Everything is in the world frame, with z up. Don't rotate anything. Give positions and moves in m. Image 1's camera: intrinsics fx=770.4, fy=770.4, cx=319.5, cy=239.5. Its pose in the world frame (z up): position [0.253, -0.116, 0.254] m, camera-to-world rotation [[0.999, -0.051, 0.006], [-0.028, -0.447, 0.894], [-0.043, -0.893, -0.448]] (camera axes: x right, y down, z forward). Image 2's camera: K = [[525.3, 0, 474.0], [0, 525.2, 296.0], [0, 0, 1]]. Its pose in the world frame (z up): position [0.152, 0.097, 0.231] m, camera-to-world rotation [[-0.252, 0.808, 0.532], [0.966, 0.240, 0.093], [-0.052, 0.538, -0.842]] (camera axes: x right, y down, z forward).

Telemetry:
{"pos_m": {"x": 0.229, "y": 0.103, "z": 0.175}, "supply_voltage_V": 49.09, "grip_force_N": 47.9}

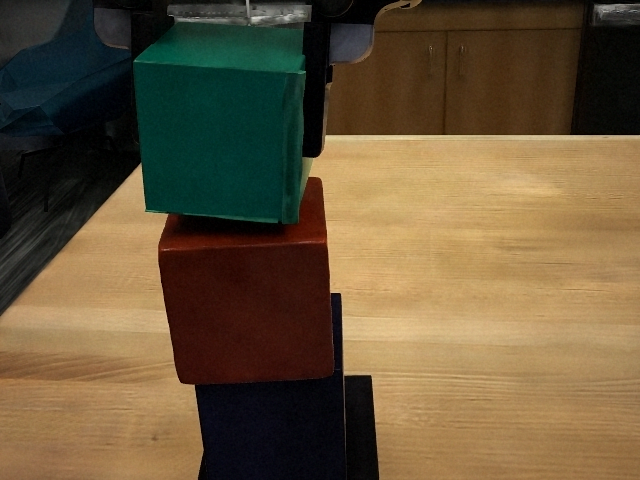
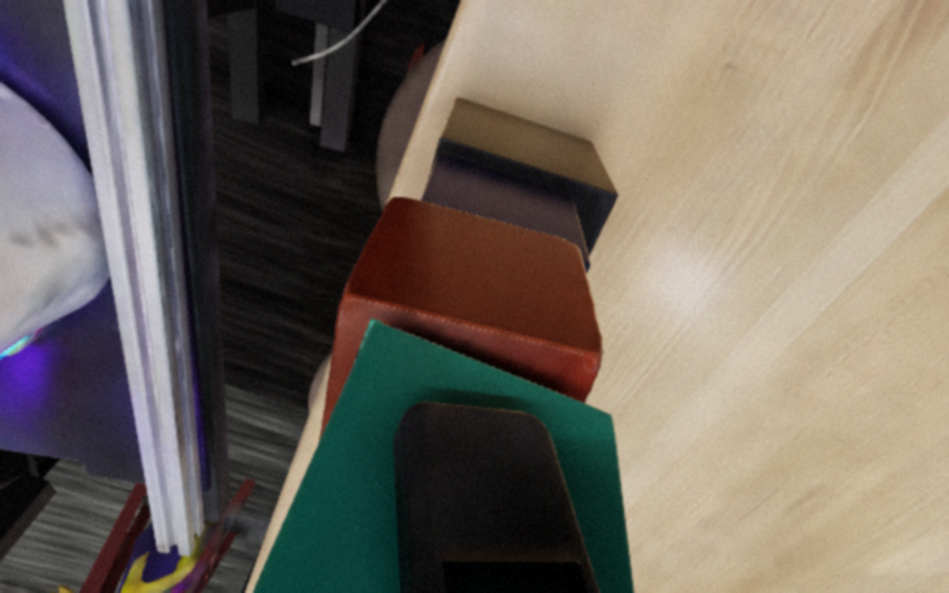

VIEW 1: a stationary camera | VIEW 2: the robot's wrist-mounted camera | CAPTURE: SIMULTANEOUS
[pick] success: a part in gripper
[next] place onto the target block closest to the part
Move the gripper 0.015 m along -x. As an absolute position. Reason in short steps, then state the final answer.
Now at {"x": 0.229, "y": 0.103, "z": 0.175}
Move by {"x": -0.015, "y": 0.000, "z": 0.000}
x: 0.229 - 0.015 = 0.214
y: 0.103 + 0.000 = 0.103
z: 0.175 + 0.000 = 0.175
So: {"x": 0.214, "y": 0.103, "z": 0.175}
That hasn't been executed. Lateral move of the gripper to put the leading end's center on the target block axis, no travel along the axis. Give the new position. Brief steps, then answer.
Now at {"x": 0.229, "y": 0.103, "z": 0.175}
Move by {"x": 0.003, "y": 0.000, "z": 0.000}
x: 0.229 + 0.003 = 0.232
y: 0.103 + 0.000 = 0.103
z: 0.175 + 0.000 = 0.175
So: {"x": 0.232, "y": 0.103, "z": 0.175}
